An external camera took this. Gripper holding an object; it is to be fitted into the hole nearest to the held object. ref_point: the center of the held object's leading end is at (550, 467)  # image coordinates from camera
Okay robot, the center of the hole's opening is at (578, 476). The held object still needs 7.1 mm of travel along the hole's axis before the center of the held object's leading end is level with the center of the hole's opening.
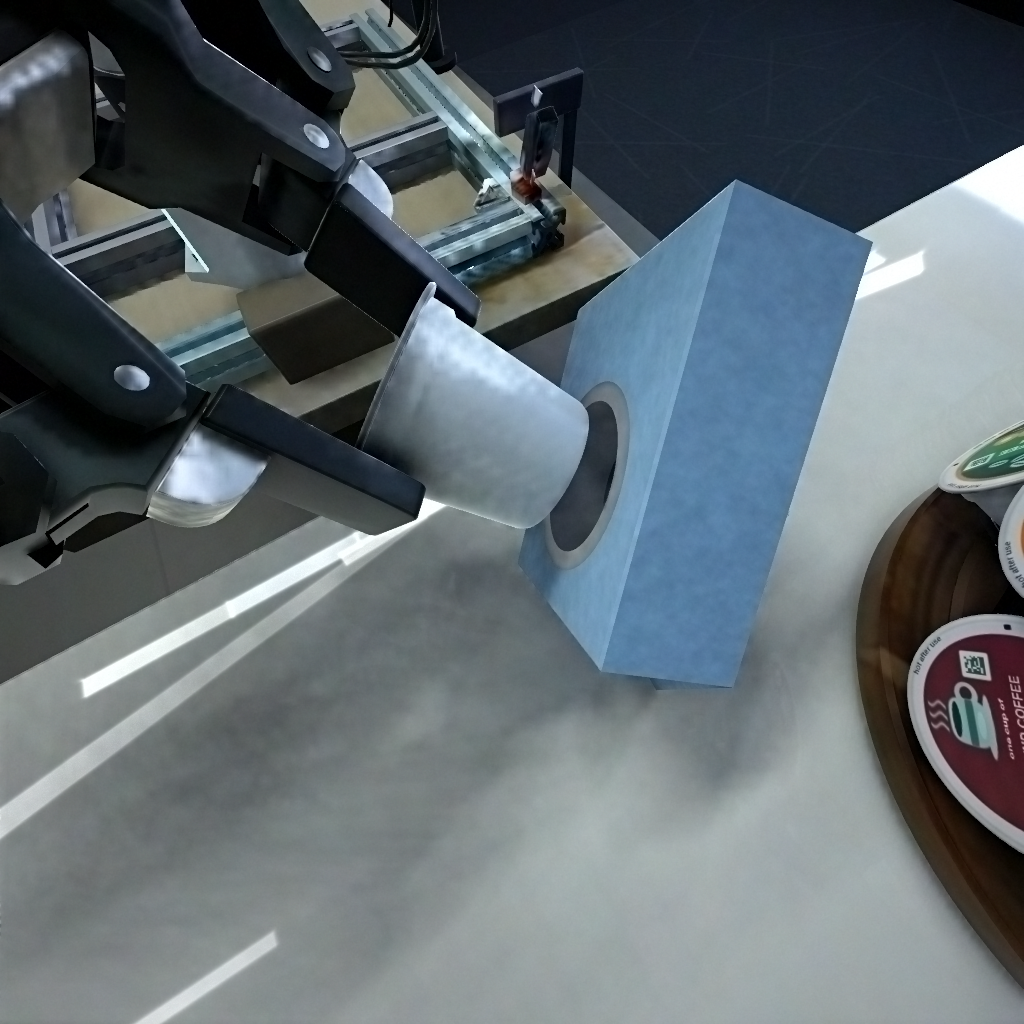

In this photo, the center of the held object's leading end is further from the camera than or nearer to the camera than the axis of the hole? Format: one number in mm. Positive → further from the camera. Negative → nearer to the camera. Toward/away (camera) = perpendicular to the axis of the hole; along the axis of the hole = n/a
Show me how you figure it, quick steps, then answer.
Leading end at (550, 467), hole at (578, 476)
Gap along the axis ≈ 7.1 mm
Pushed straight in, it lands at (574, 473)
Its miss has a component of 4.4 px further from the camera
Scale that way ≈ 1.36 px/mm
Offset = 4.4 / 1.36 = 3.2 mm
Final answer: +3.2

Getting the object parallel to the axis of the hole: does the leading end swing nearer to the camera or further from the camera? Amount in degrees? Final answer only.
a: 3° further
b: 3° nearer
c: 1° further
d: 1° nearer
b

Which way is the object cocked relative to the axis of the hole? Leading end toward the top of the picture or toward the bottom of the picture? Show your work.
Leading end at (550, 467)
30 mm back along its center line: (445, 415)
If it were straight, that would be at (436, 440)
The difference has a component of 25.6 px toward the top of the picture
At about 4.14 px/mm, that's 25.6 / 4.14 = 6.2 mm
Its back end leans asin(6.2 / 30) = 12° that way, so its leading end points toward the bottom of the picture
Final answer: down
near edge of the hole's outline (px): (611, 484)
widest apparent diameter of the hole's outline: 154 px
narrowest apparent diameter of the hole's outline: 58 px
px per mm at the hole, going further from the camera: 1.4
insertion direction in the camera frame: [0.95, 0.20, 0.23]
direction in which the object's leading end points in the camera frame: [0.87, 0.38, 0.30]
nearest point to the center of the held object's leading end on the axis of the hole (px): (553, 470)
